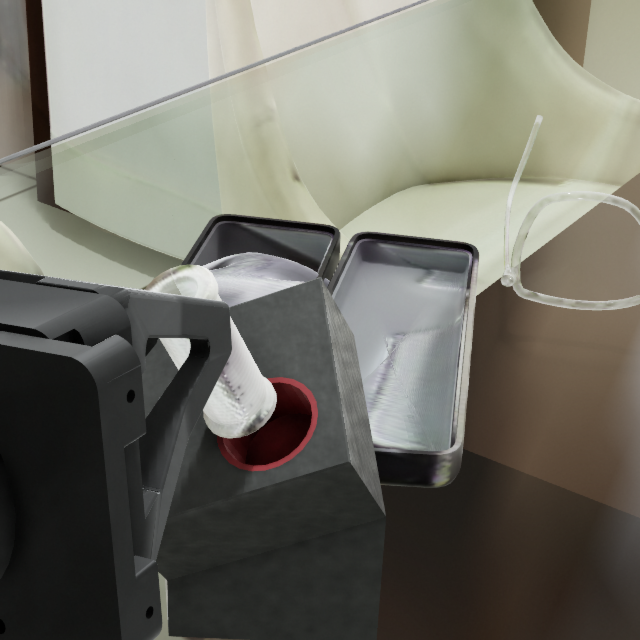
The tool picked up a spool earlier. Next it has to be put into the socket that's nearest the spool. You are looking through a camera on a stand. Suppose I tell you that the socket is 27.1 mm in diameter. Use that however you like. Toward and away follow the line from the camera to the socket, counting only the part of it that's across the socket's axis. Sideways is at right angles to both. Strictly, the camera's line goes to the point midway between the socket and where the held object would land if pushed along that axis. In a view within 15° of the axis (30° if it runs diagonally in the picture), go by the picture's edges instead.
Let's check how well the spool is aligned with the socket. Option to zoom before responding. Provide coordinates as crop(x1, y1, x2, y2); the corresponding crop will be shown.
crop(60, 270, 380, 590)
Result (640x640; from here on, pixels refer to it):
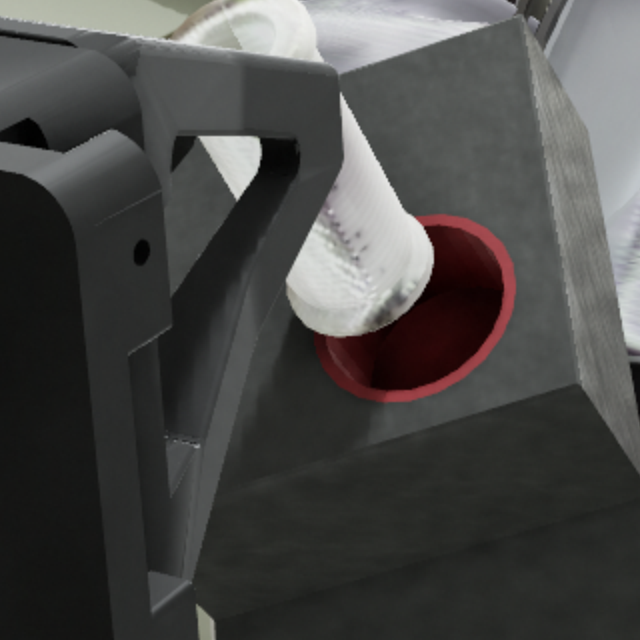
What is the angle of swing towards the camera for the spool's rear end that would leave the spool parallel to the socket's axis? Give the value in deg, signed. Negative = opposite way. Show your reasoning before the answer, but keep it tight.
Leading end at [364, 279]
30 mm back along its center line: [284, 144]
If it were straight, that would be at [279, 163]
The difference has a component of 13.2 px farther from the camera
At about 5.44 px/mm, that's 13.2 / 5.44 = 2.4 mm
Its rear end leans asin(2.4 / 30) = 5° that way, so its leading end points closer to the camera
Answer: 5
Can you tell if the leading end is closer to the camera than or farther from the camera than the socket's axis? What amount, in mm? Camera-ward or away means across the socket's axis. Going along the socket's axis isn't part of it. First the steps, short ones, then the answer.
Leading end at [364, 279], socket at [413, 306]
Gap along the axis ≈ 3.2 mm
Pushed straight in, it lands at [373, 290]
Its miss has a component of 36.3 px farther from the camera
Scale that way ≈ 5.44 px/mm
Offset = 36.3 / 5.44 = 6.7 mm
Answer: Farther, 6.7 mm
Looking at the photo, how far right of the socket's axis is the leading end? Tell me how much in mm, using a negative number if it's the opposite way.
-3.3
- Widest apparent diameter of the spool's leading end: 152 px
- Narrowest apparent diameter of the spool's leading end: 107 px
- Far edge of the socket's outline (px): [370, 247]
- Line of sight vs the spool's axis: 45°
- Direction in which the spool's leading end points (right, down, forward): [0.32, 0.65, 0.69]
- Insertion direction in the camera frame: [0.34, 0.57, 0.75]
